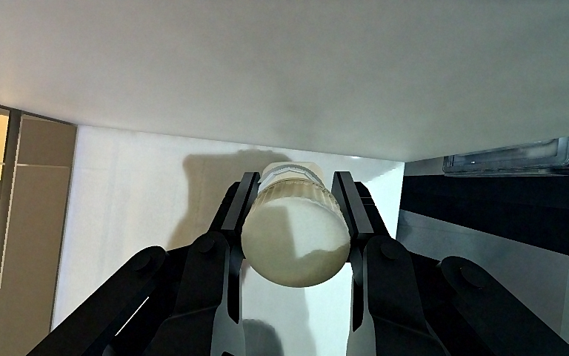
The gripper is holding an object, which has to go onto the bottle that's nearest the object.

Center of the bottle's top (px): (290, 202)
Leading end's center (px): (295, 219)
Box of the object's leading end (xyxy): [252, 177, 340, 255]
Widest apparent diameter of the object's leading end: 89 px
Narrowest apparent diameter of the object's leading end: 77 px
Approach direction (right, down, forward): [0.07, 0.01, 1.00]
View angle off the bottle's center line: 8°
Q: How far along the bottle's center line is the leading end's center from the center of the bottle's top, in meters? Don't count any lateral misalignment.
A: Unclear when looking along the axis: probably 0.003 to 0.014 m. A look from the side would help.
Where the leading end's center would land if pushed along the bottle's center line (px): (295, 215)
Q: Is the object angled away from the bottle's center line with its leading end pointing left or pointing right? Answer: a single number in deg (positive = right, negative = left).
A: 1
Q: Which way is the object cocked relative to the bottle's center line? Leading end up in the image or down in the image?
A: Up
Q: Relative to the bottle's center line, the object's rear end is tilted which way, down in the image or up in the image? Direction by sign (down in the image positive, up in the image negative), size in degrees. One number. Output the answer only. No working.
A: 18
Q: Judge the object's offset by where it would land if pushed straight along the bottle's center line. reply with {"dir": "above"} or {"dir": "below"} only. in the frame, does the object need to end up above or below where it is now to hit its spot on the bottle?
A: {"dir": "above"}
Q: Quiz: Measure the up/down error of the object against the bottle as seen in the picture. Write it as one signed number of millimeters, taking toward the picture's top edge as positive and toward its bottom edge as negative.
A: -7 mm
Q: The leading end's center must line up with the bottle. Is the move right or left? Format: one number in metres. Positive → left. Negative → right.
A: 0.003
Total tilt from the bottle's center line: 18°
